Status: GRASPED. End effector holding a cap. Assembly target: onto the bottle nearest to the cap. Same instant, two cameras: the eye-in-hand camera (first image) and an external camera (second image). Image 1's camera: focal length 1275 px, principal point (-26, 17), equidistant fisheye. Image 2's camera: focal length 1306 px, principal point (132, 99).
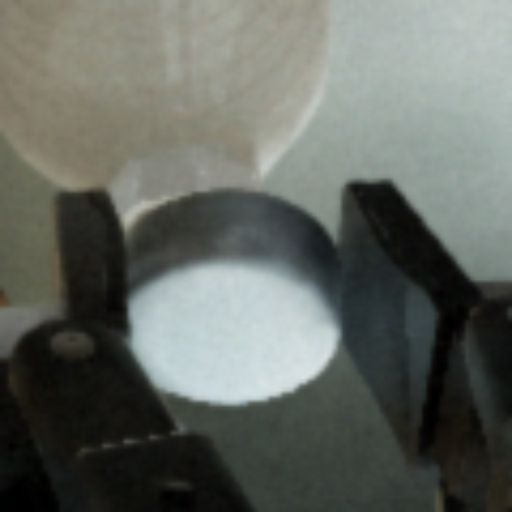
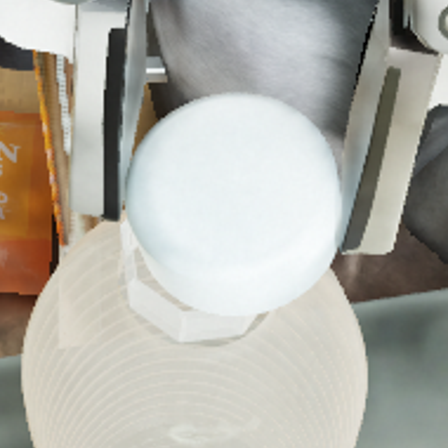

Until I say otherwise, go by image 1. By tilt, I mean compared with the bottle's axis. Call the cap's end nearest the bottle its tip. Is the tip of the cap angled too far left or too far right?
Too far right

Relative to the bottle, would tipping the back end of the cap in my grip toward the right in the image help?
Yes

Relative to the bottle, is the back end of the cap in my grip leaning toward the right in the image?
No

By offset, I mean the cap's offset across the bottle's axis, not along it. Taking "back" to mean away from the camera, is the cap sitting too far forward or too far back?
too far forward

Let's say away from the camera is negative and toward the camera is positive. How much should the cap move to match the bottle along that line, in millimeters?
-0.9 mm

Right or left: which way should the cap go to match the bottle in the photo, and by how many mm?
Left, 5.6 mm

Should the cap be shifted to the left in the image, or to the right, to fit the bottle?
It should be shifted to the left.
